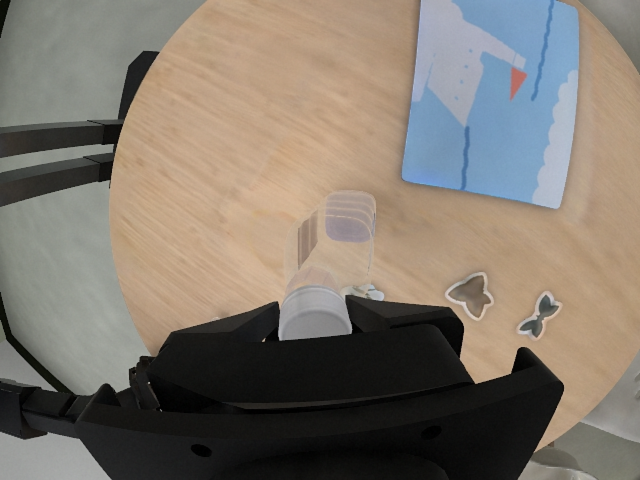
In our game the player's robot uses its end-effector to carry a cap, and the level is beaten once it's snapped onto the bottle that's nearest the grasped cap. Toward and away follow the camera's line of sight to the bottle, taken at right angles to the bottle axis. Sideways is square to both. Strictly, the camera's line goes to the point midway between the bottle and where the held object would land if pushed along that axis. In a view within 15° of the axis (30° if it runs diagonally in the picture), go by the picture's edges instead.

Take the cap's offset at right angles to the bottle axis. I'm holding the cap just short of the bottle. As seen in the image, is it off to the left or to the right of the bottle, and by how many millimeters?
To the right, 4.1 mm
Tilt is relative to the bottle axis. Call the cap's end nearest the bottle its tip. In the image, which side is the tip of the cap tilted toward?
Left
